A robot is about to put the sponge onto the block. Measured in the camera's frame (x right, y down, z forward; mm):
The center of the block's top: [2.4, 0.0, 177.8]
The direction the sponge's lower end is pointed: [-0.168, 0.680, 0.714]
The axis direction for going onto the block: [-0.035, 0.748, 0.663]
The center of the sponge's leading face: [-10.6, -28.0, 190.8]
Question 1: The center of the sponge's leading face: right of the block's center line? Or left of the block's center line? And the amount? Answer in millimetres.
Left, 13 mm
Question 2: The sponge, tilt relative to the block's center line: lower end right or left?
Left
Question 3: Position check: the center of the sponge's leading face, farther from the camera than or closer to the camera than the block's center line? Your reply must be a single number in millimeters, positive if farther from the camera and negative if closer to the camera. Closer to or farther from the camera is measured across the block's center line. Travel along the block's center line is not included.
28
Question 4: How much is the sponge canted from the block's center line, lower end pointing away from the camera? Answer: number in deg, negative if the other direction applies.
4.8
